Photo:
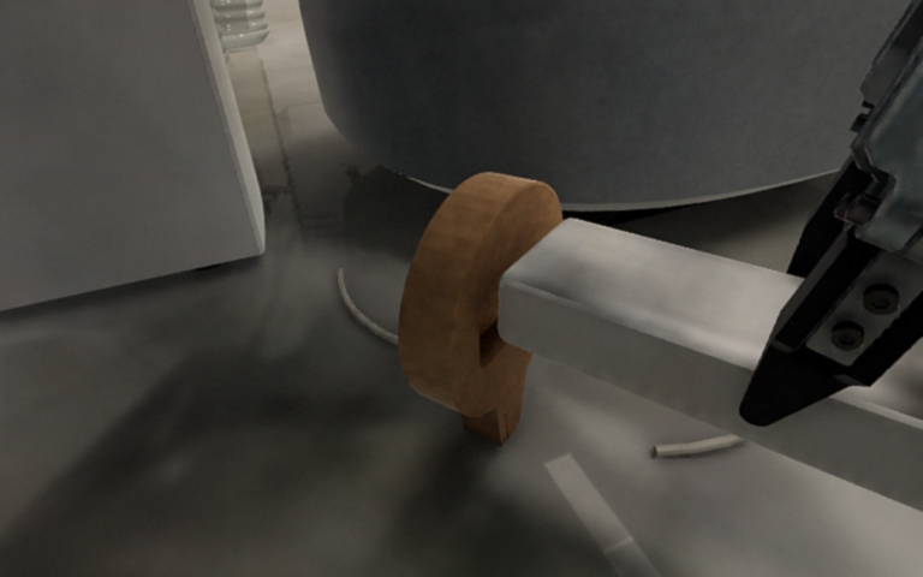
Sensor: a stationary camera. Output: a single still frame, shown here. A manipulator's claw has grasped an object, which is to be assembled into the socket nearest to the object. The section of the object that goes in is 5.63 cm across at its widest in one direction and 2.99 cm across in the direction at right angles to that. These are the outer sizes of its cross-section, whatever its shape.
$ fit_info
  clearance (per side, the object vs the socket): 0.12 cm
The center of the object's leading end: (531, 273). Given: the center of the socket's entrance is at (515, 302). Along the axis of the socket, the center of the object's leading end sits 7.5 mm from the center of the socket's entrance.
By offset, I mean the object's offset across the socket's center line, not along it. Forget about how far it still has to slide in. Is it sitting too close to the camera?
Yes
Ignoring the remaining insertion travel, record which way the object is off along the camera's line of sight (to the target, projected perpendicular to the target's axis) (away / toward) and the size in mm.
Toward, 12.9 mm
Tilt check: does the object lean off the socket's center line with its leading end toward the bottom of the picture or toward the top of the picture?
up
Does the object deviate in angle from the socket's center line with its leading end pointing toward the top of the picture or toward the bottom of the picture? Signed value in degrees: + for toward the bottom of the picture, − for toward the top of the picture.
-2
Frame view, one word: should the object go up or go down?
down
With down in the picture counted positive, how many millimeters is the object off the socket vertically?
-12.9 mm
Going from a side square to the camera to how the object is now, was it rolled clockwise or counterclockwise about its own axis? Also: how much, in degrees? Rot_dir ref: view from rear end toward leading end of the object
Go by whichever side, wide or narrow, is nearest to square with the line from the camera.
counterclockwise, 34°
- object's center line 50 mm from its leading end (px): (663, 316)
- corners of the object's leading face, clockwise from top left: (496, 274), (564, 216), (557, 272), (494, 337)
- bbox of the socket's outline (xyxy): [478, 238, 548, 374]
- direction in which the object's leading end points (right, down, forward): [-0.83, -0.30, 0.47]
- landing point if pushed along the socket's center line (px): (513, 268)
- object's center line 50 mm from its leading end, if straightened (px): (665, 312)
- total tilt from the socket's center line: 2°
